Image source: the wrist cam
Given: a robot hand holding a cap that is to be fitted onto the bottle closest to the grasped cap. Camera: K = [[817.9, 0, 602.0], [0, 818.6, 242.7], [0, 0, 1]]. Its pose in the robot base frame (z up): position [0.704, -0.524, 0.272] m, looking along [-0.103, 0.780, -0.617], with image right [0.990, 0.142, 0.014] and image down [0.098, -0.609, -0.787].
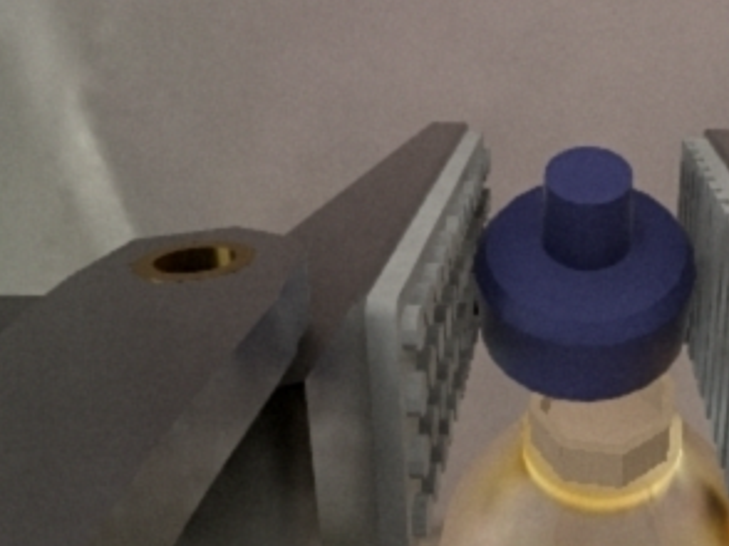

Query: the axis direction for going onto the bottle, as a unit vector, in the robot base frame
[0.00, 0.00, -1.00]

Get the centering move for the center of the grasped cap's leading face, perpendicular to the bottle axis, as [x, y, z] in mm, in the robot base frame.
[2.5, 0.9, 0.0]

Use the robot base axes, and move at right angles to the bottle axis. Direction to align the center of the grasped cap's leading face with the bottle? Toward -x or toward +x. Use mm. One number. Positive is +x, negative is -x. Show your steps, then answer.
Move to the right ≈ 2.6 mm, along [0.99, 0.14, 0.00]
Move away from the viewer ≈ 0.5 mm, along [-0.14, 0.99, 0.00]
x: 2.6 × 0.99 + 0.5 × -0.14 = 2.5 mm
Answer: 2.5

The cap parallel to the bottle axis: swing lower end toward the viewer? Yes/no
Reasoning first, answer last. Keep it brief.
Lower end at (584, 314)
20 mm back along its center line: (588, 189)
If it were straight, that would be at (584, 174)
The difference has a component of 13.6 px toward the viewer
At about 5.39 px/mm, that's 13.6 / 5.39 = 2.5 mm
Its upper end leans asin(2.5 / 20) = 7° that way, so its lower end points away from the viewer
Answer: yes
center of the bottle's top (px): (603, 394)
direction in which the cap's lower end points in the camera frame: [-0.04, 0.70, 0.71]
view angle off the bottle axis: 41 deg
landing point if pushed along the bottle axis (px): (584, 397)
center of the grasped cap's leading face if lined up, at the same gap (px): (605, 311)
